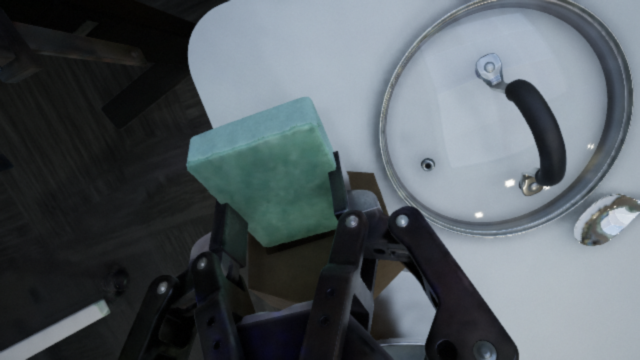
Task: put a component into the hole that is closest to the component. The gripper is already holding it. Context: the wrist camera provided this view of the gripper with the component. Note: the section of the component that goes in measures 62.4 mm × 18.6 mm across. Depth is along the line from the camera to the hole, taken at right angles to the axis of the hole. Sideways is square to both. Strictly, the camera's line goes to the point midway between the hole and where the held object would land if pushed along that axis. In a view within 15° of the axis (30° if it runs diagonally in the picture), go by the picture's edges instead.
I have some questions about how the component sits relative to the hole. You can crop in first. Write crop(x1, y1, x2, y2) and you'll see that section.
crop(220, 70, 430, 280)
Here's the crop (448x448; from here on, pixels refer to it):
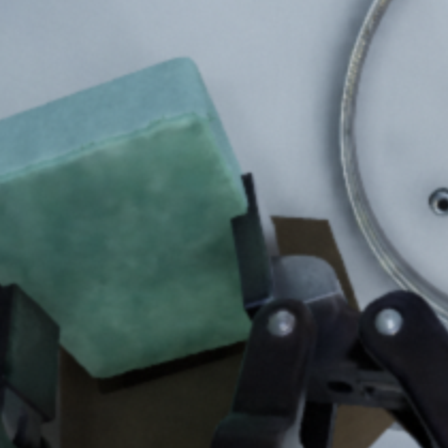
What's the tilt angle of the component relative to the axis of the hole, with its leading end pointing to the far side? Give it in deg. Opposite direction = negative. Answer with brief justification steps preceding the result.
Leading end at (194, 331)
50 mm back along its center line: (122, 225)
If it were straight, that would be at (118, 223)
The difference has a component of 3.9 px to the near side
At about 2.84 px/mm, that's 3.9 / 2.84 = 1.4 mm
Its tail end leans asin(1.4 / 50) = 2° that way, so its leading end points to the far side
Answer: +2
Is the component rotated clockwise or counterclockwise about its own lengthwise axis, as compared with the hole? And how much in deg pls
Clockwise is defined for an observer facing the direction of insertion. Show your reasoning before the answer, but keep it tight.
Across its leading end, its midline runs from (103, 357) to (290, 303)
Matched to the hole, that would run from (104, 360) to (289, 300)
So it's rolled about 2° clockwise
Answer: clockwise, 2°
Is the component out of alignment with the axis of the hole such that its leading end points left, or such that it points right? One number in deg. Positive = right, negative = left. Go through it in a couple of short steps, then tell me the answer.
Leading end at (194, 331)
50 mm back along its center line: (122, 225)
If it were straight, that would be at (118, 223)
The difference has a component of 2.1 px right
At about 4.3 px/mm, that's 2.1 / 4.3 = 0.5 mm
Its tail end leans asin(0.5 / 50) = 1° that way, so its leading end points left
Answer: -1
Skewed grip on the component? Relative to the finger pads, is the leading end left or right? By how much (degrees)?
0°
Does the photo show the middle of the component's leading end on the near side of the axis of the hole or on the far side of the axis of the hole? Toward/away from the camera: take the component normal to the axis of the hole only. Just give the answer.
far side
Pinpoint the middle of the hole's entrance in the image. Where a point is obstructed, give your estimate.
(199, 335)
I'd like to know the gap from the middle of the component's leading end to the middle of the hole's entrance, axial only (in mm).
0.9 mm
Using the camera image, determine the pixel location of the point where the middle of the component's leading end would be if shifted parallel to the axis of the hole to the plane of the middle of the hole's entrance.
(195, 332)
